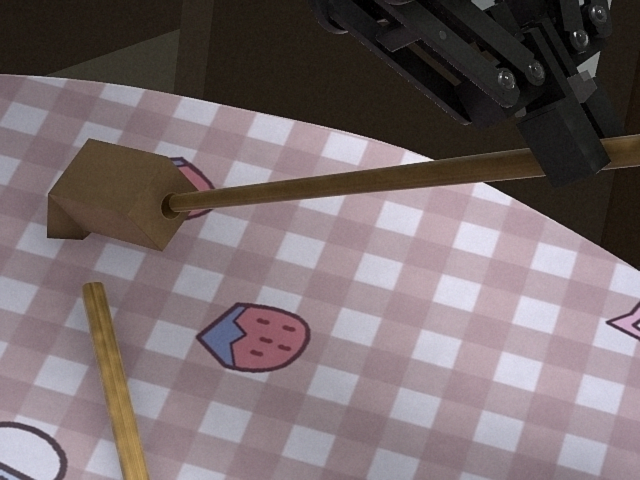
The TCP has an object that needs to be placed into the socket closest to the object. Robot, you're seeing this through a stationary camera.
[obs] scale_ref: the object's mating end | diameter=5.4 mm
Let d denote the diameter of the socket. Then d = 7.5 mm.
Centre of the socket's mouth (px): (171, 206)
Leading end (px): (173, 203)
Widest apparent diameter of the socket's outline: 26 px
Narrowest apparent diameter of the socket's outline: 20 px
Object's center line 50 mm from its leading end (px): (291, 190)
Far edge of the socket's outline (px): (181, 208)
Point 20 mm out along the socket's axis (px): (214, 217)
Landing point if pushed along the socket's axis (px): (168, 202)

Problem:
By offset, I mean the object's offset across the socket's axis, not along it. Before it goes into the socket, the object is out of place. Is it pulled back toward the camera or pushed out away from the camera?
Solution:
Pulled back

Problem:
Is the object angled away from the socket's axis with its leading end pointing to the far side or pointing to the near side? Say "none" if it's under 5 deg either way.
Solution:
none

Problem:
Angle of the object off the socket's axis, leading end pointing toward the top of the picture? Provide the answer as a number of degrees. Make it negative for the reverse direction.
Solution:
-13

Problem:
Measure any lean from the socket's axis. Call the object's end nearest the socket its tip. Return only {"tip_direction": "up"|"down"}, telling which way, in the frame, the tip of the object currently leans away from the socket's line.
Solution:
{"tip_direction": "down"}
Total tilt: 13 deg
